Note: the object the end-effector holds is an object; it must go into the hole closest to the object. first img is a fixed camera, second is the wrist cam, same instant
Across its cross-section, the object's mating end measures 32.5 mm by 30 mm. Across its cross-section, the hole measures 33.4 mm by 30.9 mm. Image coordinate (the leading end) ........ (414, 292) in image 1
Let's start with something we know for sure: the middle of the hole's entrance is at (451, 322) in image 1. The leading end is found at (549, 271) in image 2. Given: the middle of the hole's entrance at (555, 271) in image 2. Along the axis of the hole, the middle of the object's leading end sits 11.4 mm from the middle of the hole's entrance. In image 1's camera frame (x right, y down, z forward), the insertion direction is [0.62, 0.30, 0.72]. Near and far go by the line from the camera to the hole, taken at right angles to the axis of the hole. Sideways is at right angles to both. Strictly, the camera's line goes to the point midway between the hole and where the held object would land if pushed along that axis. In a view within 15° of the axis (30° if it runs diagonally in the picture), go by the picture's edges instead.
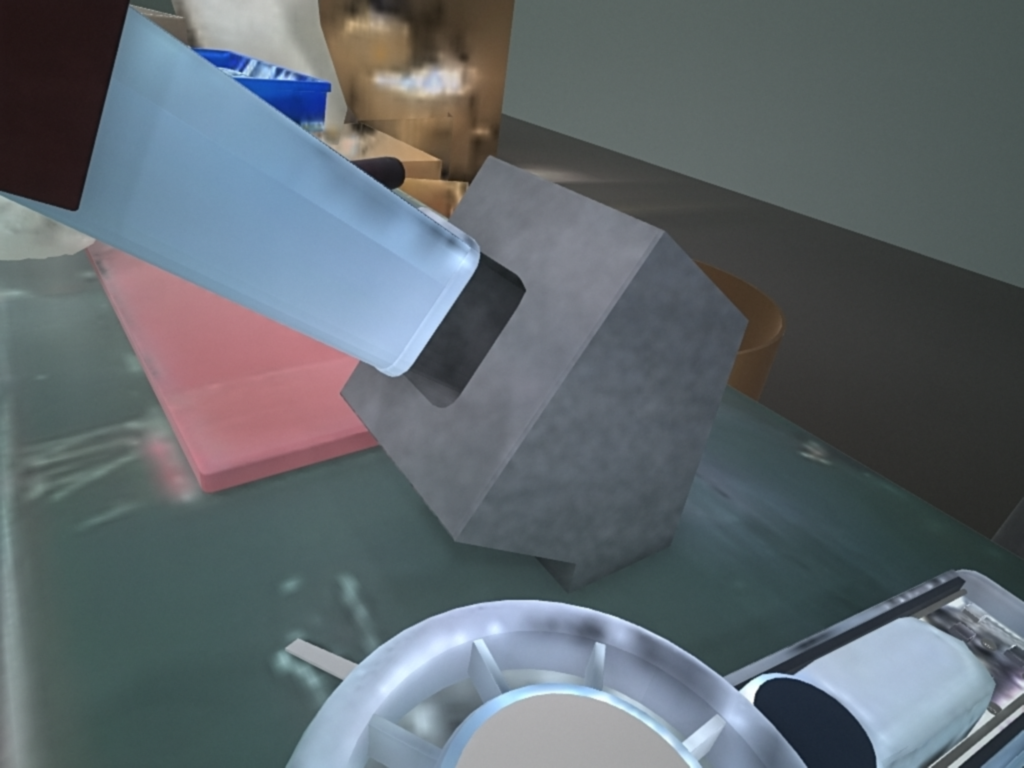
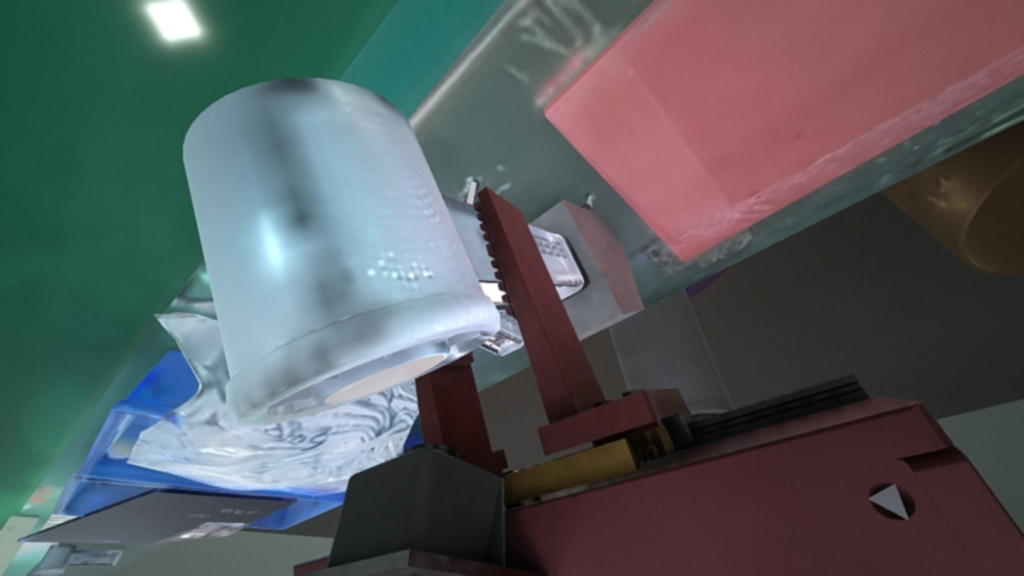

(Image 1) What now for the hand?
Tilt the object's tail end 4° toward the viewer, pivoting on its leading end. Move the object 1.7 mm toward the bottom of the picture and 1.5 mm toward the viewer. Then push it straight in.
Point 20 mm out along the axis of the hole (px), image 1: (383, 284)
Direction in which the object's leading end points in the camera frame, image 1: [0.65, 0.35, 0.67]
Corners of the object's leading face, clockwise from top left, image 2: (515, 258), (560, 230), (587, 286), (538, 312)
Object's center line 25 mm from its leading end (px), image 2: (528, 269)
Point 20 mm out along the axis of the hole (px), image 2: (538, 270)
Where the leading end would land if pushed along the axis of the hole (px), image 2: (559, 272)
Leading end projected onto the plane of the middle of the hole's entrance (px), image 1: (451, 313)
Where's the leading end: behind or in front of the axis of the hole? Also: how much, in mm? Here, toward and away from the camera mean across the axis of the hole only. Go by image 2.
2.3 mm in front
